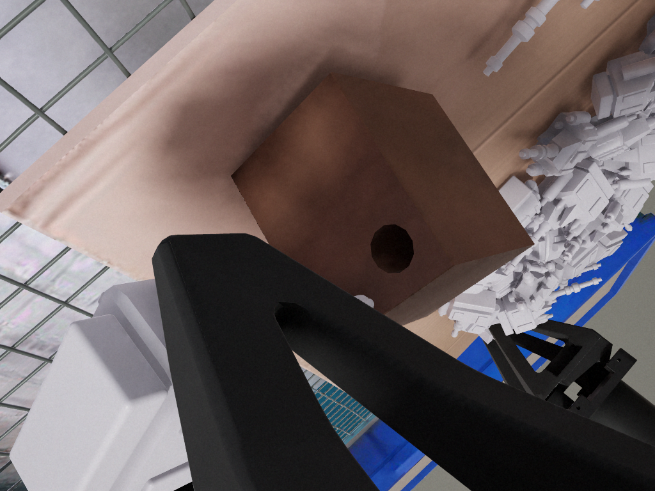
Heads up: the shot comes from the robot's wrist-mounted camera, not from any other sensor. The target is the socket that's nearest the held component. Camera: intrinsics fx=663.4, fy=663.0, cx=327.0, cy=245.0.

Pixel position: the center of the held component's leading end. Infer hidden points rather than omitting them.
(369, 304)
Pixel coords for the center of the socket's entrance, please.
(391, 248)
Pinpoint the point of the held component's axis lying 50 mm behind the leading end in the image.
(162, 365)
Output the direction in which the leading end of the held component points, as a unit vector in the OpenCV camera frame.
[0.59, -0.09, 0.80]
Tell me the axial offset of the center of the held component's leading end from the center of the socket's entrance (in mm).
10.7 mm
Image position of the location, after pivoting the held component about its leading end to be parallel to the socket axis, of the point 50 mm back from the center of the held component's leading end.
(167, 364)
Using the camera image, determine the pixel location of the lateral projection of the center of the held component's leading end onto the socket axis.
(364, 253)
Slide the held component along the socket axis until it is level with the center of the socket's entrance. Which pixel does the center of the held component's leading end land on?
(396, 295)
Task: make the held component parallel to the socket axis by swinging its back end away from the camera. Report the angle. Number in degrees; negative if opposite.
-1
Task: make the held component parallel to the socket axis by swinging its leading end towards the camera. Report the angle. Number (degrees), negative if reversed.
-1
